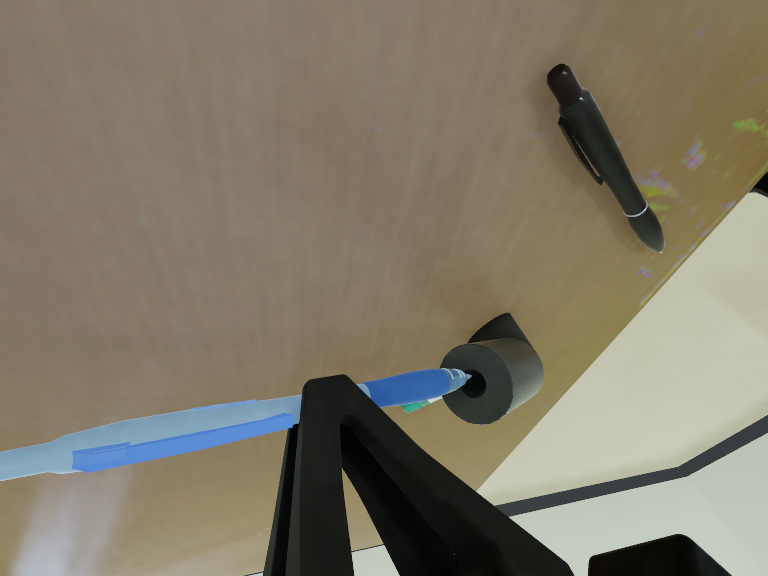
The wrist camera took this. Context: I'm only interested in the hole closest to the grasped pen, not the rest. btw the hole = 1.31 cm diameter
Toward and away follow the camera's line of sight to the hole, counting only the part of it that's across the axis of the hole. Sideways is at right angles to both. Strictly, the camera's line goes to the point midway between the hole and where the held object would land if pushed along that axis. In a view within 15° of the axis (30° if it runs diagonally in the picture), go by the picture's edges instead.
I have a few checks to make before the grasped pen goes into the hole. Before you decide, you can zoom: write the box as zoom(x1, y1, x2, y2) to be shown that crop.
zoom(400, 320, 520, 440)
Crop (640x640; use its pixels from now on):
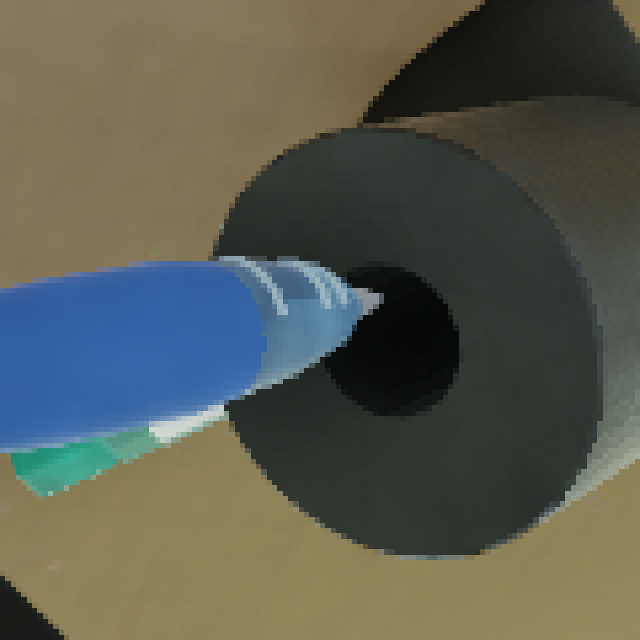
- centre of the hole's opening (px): (386, 340)
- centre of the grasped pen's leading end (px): (378, 298)
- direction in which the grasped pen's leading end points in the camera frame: [0.81, 0.03, 0.59]
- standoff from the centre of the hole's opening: 9.3 mm
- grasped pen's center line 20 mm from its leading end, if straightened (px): (264, 336)
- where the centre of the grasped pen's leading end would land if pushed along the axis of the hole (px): (423, 283)
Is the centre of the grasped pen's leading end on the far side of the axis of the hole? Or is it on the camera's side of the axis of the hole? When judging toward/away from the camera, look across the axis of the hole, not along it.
camera's side
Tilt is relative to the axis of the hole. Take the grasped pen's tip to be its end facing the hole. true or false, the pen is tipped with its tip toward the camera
true
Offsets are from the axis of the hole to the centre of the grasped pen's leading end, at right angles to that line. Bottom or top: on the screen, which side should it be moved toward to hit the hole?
bottom
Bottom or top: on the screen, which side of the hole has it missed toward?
top
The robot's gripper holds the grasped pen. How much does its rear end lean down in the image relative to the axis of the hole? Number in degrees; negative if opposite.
-5
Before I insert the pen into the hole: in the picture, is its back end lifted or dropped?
Lifted
